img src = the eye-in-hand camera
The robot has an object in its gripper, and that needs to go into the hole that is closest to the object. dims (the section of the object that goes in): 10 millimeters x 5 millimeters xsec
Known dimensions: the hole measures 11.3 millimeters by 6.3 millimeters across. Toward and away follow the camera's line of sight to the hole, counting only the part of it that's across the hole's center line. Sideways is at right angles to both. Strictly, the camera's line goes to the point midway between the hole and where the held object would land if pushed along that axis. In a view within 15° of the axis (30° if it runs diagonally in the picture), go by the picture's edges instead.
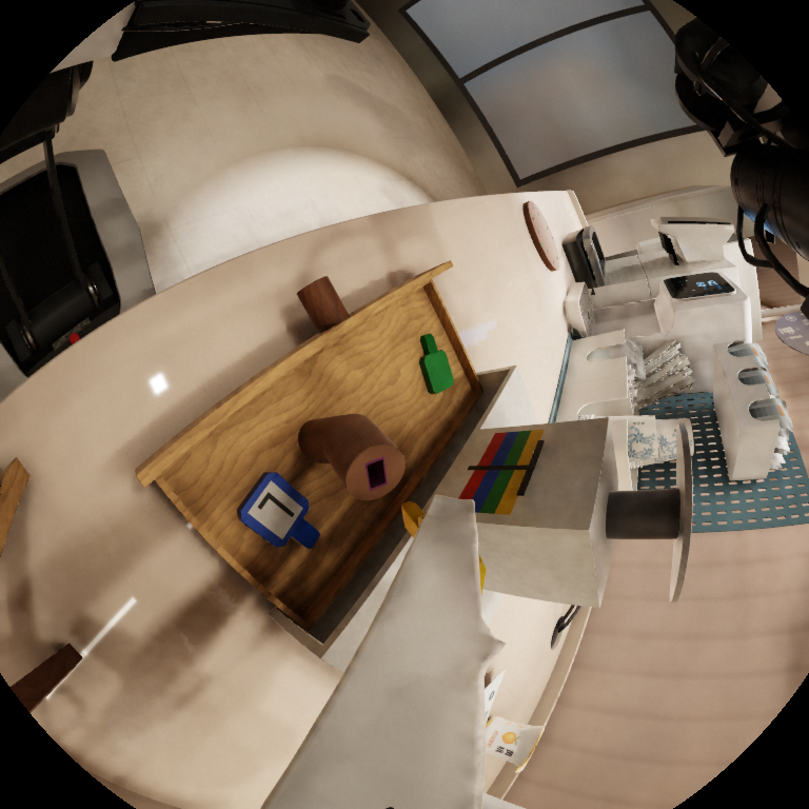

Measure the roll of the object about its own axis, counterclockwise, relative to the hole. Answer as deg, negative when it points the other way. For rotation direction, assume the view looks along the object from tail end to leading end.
+2
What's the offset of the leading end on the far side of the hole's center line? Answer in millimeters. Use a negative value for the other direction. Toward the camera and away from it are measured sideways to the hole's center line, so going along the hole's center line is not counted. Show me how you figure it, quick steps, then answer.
Leading end at (405, 510), hole at (376, 474)
Gap along the axis ≈ 15.9 mm
Pushed straight in, it lands at (384, 484)
Its miss has a component of 12.7 px away from the camera
Scale that way ≈ 1.89 px/mm
Offset = 12.7 / 1.89 = 6.7 mm
=> +6.7
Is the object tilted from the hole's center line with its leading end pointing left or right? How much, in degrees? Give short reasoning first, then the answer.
Leading end at (405, 510)
10 mm back along its center line: (421, 528)
If it were straight, that would be at (421, 528)
The difference has a component of 0.0 px left
At about 3.08 px/mm, that's 0.0 / 3.08 = 0.0 mm
Its tail end leans asin(0.0 / 10) = 0° that way
=> 0°
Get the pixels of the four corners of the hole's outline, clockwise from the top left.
(366, 465), (382, 459), (385, 482), (370, 488)
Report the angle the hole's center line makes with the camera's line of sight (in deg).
45°
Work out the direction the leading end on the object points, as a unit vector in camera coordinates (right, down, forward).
[-0.50, -0.39, 0.78]
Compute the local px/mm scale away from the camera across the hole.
2.0
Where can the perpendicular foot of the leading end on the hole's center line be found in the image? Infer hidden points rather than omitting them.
(398, 500)
